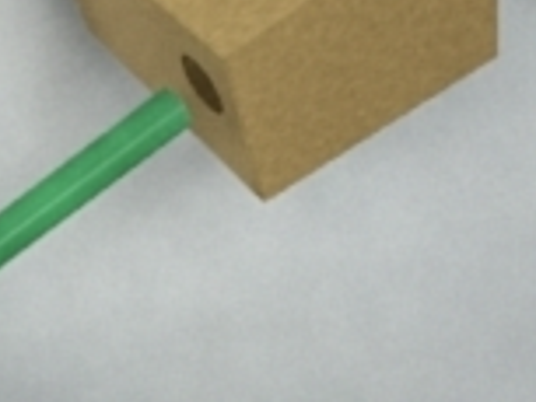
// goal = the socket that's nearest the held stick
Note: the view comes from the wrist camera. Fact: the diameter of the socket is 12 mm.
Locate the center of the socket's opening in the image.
(201, 84)
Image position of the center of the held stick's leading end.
(174, 108)
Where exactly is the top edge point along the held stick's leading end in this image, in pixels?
(160, 88)
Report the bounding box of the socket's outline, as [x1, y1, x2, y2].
[181, 54, 222, 114]
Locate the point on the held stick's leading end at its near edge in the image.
(183, 102)
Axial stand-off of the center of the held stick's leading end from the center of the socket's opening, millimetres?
5.8 mm
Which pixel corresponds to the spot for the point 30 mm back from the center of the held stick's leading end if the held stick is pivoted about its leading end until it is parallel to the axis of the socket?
(15, 216)
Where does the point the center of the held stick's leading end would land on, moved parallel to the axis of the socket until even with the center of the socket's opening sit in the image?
(207, 85)
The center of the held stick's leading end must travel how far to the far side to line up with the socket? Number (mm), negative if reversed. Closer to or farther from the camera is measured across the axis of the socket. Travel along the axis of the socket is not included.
2.7
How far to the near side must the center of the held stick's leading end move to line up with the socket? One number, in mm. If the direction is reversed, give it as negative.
-2.7
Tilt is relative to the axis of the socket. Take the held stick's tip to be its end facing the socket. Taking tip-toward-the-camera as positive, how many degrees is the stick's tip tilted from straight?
-10 degrees
